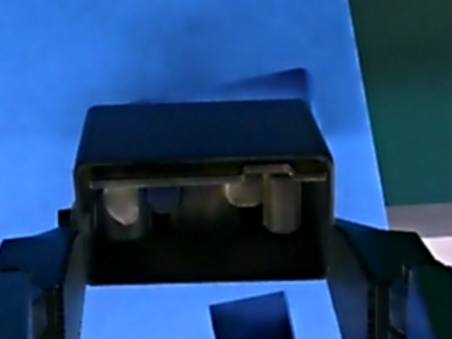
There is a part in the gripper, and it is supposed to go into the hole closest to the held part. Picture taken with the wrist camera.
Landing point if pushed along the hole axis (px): x=194, y=137
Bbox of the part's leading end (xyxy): [84, 96, 309, 214]
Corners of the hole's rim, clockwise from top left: x=98, y=108, x=310, y=65, x=330, y=176, x=122, y=218
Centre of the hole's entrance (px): x=215, y=142
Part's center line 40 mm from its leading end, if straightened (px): x=208, y=209
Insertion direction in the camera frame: [0.02, -0.19, 0.98]
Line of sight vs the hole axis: 14 degrees
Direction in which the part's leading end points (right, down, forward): [0.03, -0.25, 0.97]
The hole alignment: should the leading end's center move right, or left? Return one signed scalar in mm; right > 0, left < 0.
4.9
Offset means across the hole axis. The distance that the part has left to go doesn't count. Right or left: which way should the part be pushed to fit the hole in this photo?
It should be pushed to the right.
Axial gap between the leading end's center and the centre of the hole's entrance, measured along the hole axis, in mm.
Unclear from nearly end-on: probably 0 to 23 mm. A look from the side would help.
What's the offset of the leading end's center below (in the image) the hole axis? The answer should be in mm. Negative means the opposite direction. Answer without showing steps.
-1.3
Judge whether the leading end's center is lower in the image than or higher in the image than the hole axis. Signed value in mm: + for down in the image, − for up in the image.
-1.3
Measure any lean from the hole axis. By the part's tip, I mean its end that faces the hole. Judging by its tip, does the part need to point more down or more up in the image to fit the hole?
down
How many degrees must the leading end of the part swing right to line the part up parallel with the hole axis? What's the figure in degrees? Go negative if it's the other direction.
-1
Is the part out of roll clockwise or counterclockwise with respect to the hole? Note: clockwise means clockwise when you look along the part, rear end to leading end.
Clockwise
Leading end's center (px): x=198, y=156
